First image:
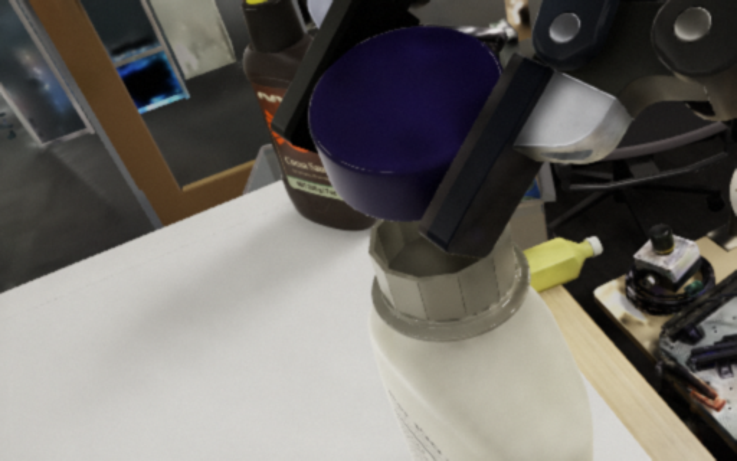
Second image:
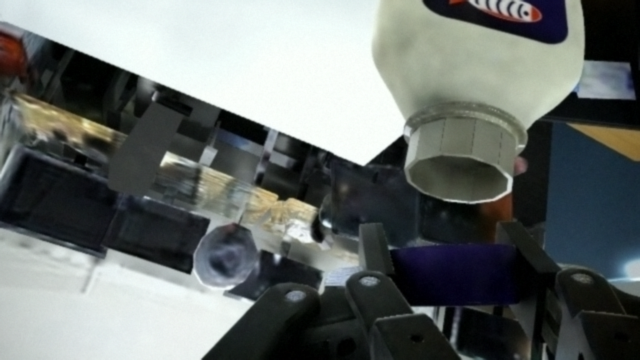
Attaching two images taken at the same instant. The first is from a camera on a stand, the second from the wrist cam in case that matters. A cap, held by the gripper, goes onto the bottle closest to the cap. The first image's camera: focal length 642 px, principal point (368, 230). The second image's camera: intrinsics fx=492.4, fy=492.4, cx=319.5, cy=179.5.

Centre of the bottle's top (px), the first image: (438, 230)
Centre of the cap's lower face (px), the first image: (416, 146)
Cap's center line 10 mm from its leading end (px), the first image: (407, 116)
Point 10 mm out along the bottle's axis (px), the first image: (430, 198)
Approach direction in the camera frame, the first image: [0.25, 0.75, 0.61]
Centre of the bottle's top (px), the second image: (457, 180)
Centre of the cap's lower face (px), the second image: (445, 249)
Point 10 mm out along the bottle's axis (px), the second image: (453, 207)
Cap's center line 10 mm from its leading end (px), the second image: (448, 281)
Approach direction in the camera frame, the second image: [0.24, -0.88, 0.40]
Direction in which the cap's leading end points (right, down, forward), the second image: [-0.01, -0.97, 0.23]
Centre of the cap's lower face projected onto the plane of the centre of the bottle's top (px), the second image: (455, 180)
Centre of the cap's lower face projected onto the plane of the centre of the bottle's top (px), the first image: (436, 229)
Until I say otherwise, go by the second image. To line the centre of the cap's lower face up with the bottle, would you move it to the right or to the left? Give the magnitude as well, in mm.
0.4 mm right
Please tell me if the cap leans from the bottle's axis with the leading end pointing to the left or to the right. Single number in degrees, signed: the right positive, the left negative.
-12
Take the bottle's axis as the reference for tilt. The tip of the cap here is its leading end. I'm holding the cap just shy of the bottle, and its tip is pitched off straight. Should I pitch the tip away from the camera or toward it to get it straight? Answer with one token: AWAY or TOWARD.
AWAY
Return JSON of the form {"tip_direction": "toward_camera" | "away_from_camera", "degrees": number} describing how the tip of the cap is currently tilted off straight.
{"tip_direction": "toward_camera", "degrees": 14}
